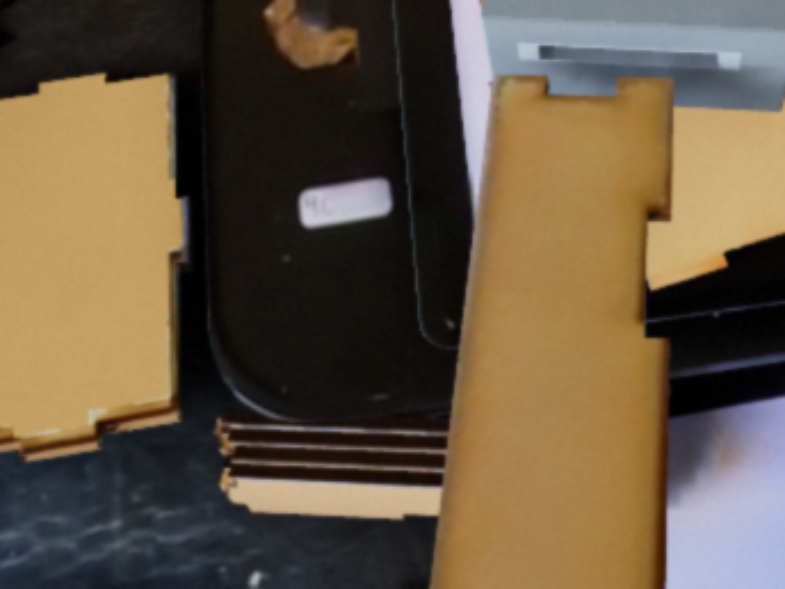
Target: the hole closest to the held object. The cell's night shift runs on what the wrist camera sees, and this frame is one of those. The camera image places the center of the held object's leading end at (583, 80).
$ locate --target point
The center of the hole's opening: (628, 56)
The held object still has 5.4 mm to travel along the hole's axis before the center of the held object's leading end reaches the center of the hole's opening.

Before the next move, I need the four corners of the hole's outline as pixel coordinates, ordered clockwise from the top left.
(537, 45), (720, 53), (718, 67), (539, 59)
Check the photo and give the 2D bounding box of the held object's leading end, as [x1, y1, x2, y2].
[492, 74, 673, 87]
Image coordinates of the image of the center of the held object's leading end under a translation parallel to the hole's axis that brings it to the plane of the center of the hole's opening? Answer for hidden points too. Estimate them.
(585, 50)
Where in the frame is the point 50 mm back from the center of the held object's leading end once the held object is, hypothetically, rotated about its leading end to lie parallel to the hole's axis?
(547, 448)
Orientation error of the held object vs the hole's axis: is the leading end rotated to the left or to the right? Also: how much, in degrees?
Left, 1°
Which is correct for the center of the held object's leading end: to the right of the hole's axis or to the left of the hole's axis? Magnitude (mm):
Left, 6.1 mm
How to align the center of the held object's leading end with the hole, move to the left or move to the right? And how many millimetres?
Right, 6.1 mm
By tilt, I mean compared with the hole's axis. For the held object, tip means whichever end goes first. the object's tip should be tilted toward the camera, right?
no
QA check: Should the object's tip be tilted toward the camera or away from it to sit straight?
The tip should be tilted 5° away from the camera.
